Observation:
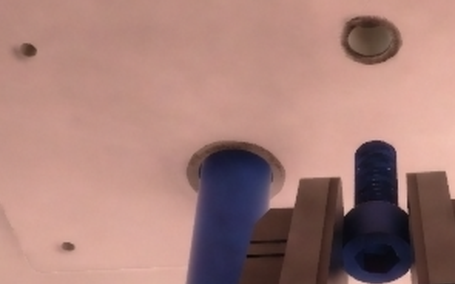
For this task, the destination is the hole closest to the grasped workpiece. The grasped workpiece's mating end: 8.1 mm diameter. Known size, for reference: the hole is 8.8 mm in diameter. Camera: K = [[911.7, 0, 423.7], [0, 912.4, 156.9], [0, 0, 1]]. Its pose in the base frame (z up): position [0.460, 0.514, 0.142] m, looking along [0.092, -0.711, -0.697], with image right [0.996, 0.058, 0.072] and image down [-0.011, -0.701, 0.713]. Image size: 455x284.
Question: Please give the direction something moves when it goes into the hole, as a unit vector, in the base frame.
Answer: [0.00, 0.00, -1.00]
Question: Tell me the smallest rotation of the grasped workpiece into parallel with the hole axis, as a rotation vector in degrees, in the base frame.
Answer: [7, 2, 0]
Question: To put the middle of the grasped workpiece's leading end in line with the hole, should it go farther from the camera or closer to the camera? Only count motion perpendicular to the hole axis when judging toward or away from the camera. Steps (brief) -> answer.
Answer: Leading end at (375, 155), hole at (369, 40)
Gap along the axis ≈ 23.3 mm
Pushed straight in, it lands at (371, 76)
Its miss has a component of 35.7 px farther from the camera
Scale that way ≈ 3.77 px/mm
Offset = 35.7 / 3.77 = 9.5 mm
Final answer: closer
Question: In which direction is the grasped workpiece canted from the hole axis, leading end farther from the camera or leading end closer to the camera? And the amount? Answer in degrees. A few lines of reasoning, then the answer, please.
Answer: If it were straight, the grasped workpiece would be seen about 45° from end-on
It's seen about 39° from end-on
Its back end leans 45 - 39 = 6° closer to the camera, so its leading end points farther from the camera
Final answer: 6° farther
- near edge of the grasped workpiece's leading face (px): (374, 138)
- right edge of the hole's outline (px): (391, 39)
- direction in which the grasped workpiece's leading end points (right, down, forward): [-0.05, -0.63, 0.78]
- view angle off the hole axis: 38°
